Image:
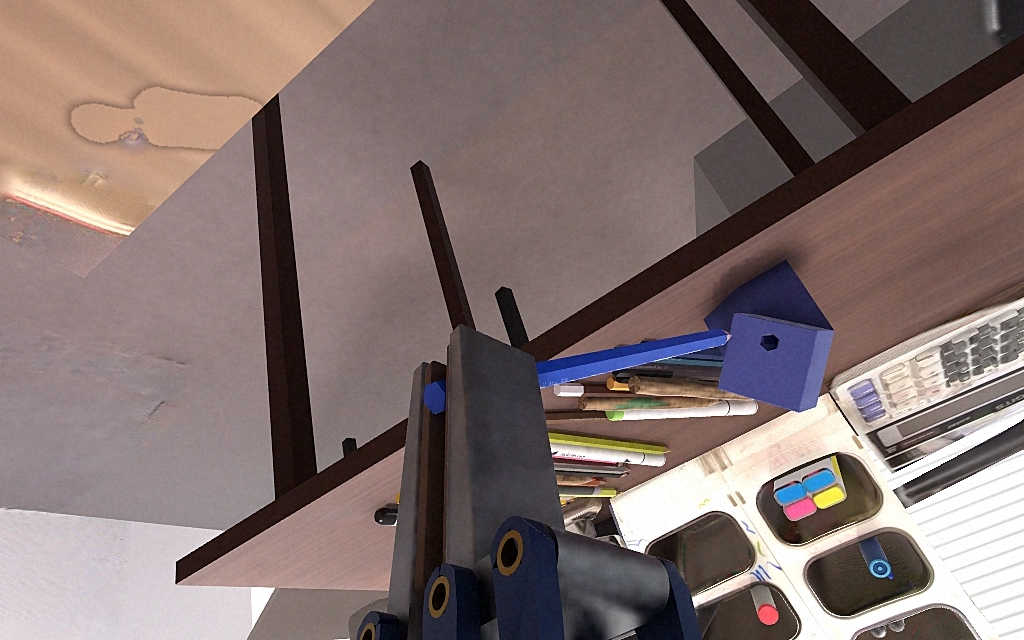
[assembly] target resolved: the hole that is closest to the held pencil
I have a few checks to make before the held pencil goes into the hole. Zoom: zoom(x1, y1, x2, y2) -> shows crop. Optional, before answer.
zoom(680, 280, 800, 400)
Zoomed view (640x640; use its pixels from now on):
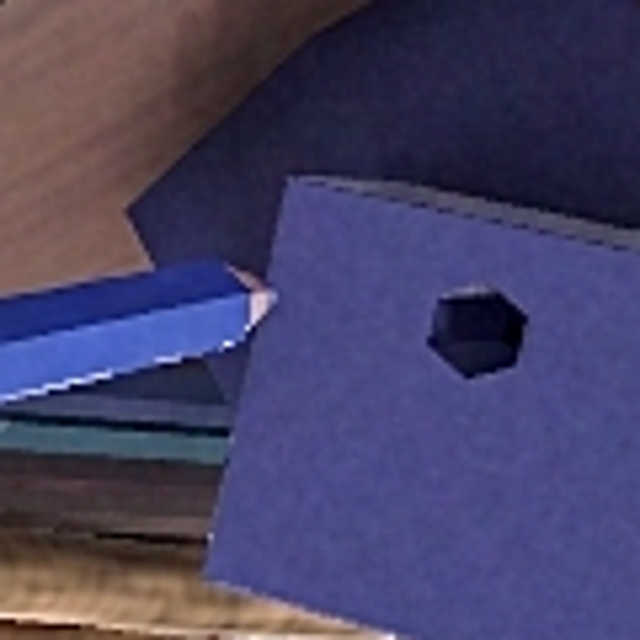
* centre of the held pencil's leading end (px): x=270, y=292
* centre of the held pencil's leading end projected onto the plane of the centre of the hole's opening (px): x=413, y=289
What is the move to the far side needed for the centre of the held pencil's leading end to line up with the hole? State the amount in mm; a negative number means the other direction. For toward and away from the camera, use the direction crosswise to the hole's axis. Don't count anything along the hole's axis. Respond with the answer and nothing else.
-5.1
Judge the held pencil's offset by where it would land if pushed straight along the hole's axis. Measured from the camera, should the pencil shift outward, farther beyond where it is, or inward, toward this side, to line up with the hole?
Inward
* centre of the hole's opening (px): x=476, y=330
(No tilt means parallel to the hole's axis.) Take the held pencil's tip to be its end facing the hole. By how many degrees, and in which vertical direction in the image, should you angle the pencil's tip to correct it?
4° down
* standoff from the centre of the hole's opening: 31.4 mm
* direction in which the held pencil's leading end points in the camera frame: [0.65, -0.07, 0.76]
